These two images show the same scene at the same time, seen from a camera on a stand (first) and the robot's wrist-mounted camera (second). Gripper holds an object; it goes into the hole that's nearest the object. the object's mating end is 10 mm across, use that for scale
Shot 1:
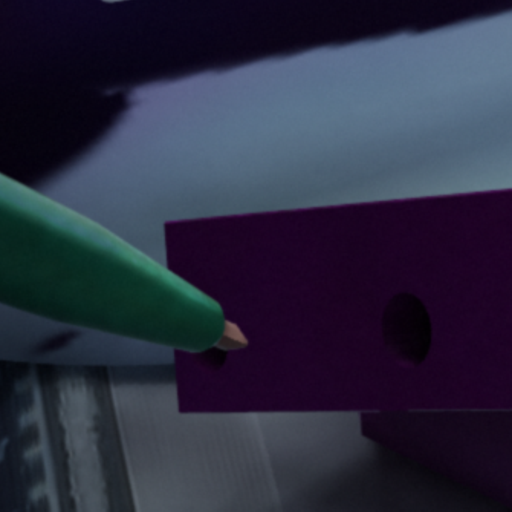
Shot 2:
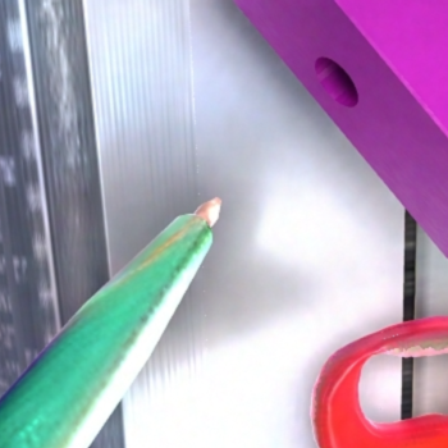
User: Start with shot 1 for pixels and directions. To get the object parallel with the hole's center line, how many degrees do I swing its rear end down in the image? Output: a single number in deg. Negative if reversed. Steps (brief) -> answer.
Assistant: Leading end at x=244, y=343
30 mm back along its center line: x=100, y=282
If it were straight, that would be at x=70, y=362
The difference has a component of 75.9 px up in the image
At about 7.35 px/mm, that's 75.9 / 7.35 = 10.3 mm
Its rear end leans asin(10.3 / 30) = 20° that way, so its leading end points down in the image
Final answer: +20

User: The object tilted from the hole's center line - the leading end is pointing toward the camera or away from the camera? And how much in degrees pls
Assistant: Away, 12 degrees

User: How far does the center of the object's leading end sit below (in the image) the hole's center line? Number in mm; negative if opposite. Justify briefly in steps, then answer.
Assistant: Leading end at x=244, y=343, hole at x=406, y=330
Gap along the axis ≈ 32.9 mm
Pushed straight in, it lands at x=418, y=325
Its miss has a component of 3.7 px up in the image
Scale that way ≈ 6.61 px/mm
Offset = 3.7 / 6.61 = 0.6 mm
Final answer: -0.6

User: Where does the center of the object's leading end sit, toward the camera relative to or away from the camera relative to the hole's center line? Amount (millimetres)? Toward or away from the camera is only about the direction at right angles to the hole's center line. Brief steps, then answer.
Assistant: Shot 1: leading end at x=244, y=343, hole at x=406, y=330
Shot 2: leading end at x=218, y=199, hole at x=336, y=82
Let g be the gap along the axis, d the offset away from shot 1's camera, and s the offset downward in shot 1
s ≈ -0.6 mm
In shot 1 it looks 23.3 mm out along the axis: 0.76 g + 0.65 d = 23.3
In shot 2 it looks 2.8 mm across the axis (down is positive): -1.0 d + 0.07 s = 2.8
Solving: g = 33.1 mm, d = -2.8 mm
Final answer: Toward, 2.8 mm
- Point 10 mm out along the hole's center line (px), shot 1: x=355, y=335
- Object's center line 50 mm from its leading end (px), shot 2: x=71, y=389
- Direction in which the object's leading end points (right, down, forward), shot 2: [0.55, -0.70, 0.46]
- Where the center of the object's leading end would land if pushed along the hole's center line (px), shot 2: x=346, y=92

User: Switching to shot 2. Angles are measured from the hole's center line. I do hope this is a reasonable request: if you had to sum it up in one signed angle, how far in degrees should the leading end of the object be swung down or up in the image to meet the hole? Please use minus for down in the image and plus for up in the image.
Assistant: -10°

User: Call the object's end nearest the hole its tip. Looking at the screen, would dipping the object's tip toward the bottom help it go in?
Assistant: Yes
